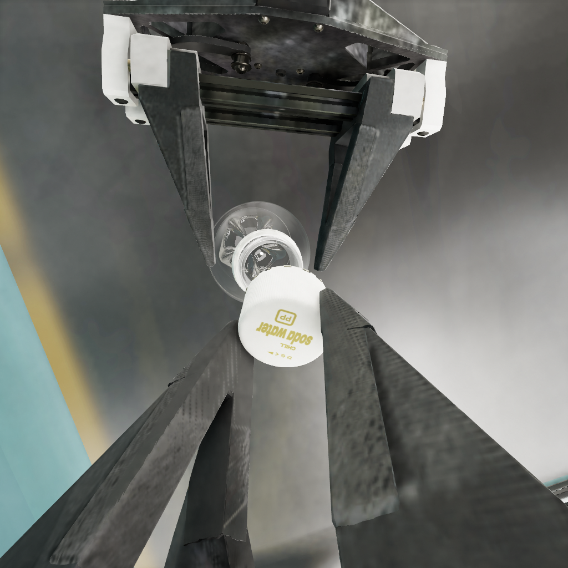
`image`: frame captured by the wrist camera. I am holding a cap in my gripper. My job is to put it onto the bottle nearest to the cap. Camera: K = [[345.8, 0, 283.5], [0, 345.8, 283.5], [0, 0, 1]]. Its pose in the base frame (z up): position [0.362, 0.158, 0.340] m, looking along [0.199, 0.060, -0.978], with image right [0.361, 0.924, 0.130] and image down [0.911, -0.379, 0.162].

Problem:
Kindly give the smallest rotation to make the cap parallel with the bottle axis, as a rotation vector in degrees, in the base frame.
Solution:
[-19, -18, 0]
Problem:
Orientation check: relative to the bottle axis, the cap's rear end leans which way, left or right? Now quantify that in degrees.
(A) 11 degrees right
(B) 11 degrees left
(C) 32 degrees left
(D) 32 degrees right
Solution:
B
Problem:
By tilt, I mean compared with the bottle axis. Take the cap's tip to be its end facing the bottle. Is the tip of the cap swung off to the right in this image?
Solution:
Yes.
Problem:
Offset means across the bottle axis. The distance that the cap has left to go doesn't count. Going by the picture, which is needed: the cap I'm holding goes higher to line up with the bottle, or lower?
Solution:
higher
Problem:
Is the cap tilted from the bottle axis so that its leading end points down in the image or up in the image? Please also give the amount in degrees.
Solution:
Up, 24 degrees
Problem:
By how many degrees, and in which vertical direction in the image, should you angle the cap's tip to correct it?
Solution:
24° down
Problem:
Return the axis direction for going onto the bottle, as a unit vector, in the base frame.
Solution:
[0.00, 0.00, -1.00]
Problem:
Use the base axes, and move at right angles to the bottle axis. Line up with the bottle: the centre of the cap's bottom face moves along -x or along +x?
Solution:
-x
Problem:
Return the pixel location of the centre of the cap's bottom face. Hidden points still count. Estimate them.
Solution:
(287, 301)
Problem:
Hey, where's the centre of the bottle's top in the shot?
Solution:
(271, 270)
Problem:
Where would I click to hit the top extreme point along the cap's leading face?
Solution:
(286, 264)
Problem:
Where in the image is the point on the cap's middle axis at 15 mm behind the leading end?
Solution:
(284, 329)
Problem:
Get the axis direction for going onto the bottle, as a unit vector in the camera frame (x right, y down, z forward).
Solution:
[-0.13, -0.16, 0.98]
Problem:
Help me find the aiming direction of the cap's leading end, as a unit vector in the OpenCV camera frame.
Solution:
[0.07, -0.54, 0.84]
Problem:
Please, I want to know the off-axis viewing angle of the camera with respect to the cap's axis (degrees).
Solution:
36 degrees
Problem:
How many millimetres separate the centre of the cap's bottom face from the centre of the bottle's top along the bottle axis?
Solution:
Hard to tell from nearly end-on: probably 7 to 22 mm. A look from the side would settle it.
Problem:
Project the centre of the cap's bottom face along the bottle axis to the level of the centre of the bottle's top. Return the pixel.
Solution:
(282, 294)
